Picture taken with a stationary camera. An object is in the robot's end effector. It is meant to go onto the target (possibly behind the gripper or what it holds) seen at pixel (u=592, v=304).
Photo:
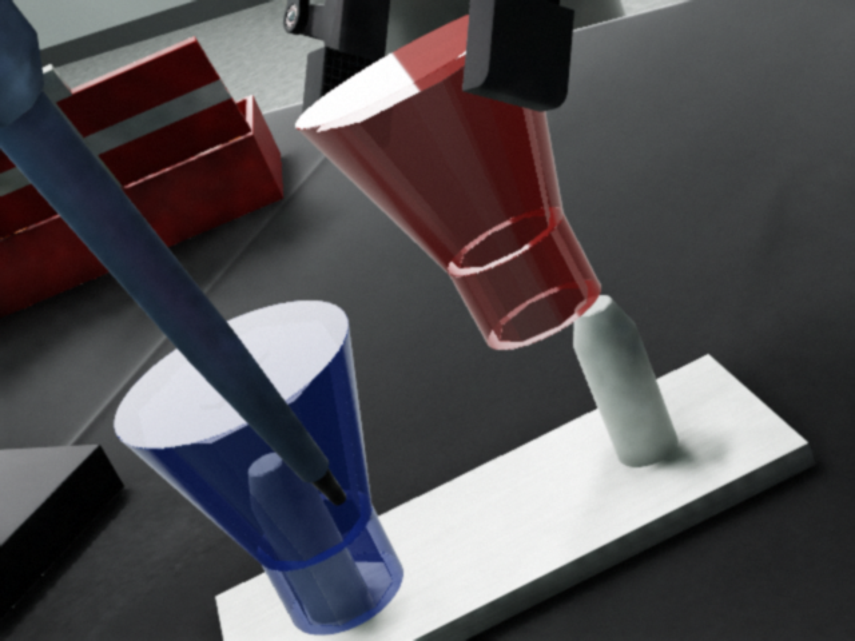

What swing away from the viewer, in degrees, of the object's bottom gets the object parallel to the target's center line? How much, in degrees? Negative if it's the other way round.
6.6
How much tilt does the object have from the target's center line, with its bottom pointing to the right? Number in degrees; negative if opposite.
5.9
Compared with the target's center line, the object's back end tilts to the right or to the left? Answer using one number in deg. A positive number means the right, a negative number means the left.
-5.9
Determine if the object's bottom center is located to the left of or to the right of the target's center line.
left
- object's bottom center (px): x=544, y=315
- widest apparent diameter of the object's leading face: 128 px
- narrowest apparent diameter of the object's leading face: 42 px
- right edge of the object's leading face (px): x=601, y=285
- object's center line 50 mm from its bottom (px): x=432, y=106
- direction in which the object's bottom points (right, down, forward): [0.47, 0.83, 0.30]
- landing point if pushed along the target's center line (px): x=548, y=325
